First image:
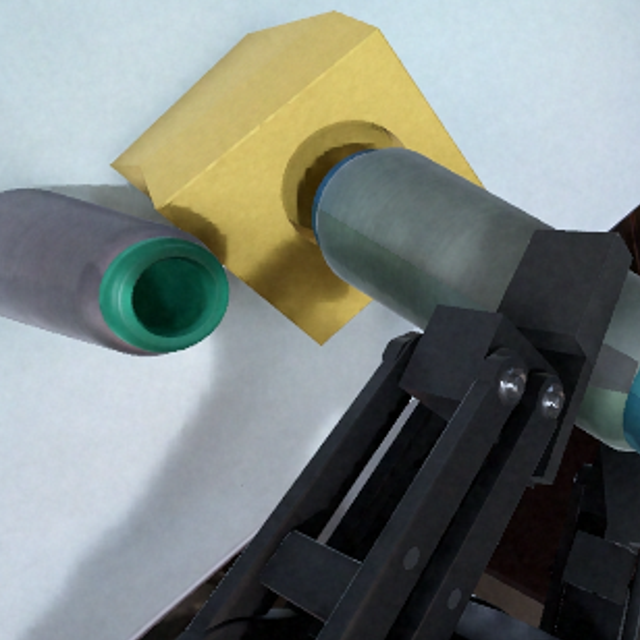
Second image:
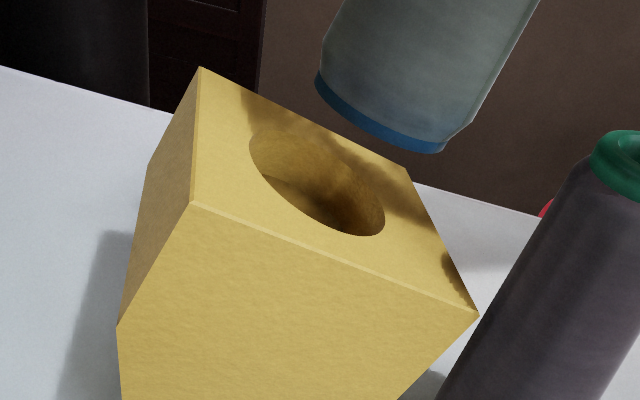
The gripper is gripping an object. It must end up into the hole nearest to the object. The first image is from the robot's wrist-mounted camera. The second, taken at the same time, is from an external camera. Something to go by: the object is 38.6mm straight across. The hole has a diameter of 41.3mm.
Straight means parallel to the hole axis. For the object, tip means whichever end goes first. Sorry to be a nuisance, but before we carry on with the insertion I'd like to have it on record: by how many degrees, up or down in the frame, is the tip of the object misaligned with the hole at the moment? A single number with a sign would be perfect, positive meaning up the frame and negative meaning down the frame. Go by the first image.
-4°

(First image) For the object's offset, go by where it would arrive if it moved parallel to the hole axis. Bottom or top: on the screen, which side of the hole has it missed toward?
top

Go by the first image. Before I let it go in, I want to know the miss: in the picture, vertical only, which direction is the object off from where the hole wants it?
Up

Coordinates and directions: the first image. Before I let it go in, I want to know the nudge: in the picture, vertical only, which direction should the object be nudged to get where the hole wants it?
Down

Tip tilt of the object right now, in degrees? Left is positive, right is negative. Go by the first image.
+6°

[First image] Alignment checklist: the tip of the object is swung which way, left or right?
left

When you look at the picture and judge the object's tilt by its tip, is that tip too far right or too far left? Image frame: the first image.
The tip is too far left.

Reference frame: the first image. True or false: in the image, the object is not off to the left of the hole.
False

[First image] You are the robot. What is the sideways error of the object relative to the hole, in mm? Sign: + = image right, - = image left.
-3 mm
